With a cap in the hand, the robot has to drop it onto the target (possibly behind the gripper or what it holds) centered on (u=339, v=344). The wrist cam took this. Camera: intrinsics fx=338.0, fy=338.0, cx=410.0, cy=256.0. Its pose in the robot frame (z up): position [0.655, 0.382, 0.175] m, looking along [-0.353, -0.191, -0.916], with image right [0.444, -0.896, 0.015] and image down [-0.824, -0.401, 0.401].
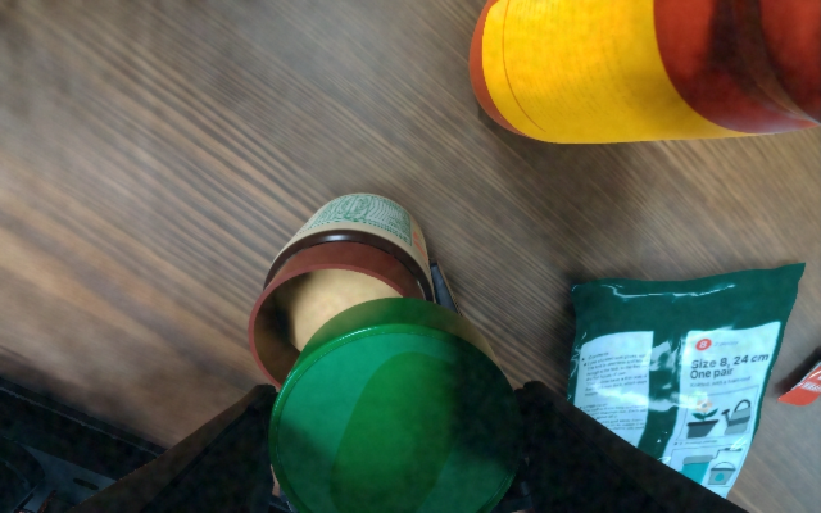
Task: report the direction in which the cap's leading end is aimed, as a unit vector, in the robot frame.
[-0.21, -0.09, -0.97]
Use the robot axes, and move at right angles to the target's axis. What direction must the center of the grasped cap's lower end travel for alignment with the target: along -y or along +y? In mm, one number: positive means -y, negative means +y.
-23.0
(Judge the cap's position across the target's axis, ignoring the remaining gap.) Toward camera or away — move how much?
9.8 mm toward the camera.
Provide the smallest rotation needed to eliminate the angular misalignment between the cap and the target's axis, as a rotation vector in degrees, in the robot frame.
[5, -12, 0]
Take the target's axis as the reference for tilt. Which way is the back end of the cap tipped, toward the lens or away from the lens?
Toward the lens
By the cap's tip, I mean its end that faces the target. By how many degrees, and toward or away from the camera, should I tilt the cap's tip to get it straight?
13 degrees, toward the camera.
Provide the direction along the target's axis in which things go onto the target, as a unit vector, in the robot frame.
[0.00, 0.00, -1.00]
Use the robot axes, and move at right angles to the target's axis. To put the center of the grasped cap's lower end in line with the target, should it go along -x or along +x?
+x
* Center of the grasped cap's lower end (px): (397, 398)
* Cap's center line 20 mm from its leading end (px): (397, 444)
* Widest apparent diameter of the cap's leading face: 211 px
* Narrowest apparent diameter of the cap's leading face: 191 px
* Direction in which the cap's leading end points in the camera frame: [-0.03, -0.18, 0.98]
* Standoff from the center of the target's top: 10.5 mm
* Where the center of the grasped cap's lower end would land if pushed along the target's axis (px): (398, 374)
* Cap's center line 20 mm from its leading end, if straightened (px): (396, 457)
